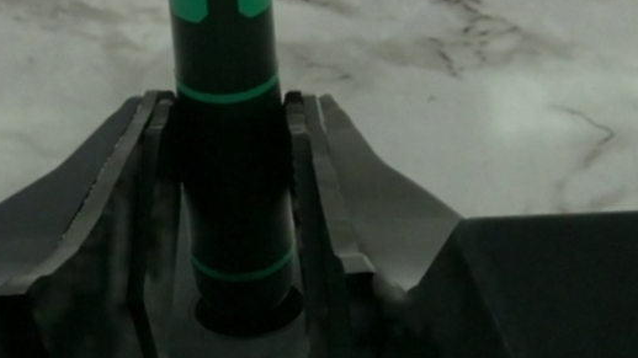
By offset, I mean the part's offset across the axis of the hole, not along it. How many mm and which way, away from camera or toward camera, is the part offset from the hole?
3.1 mm away from the camera.
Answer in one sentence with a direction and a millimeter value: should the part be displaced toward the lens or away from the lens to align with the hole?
It should be displaced 3.1 mm toward the lens.
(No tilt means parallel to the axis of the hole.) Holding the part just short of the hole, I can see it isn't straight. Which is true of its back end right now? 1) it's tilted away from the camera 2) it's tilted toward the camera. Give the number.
2
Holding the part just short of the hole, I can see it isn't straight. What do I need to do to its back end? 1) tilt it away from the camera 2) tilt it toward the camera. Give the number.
1
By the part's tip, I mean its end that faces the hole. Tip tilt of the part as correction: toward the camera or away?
As correction, the tip should be tilted 17° toward the camera.
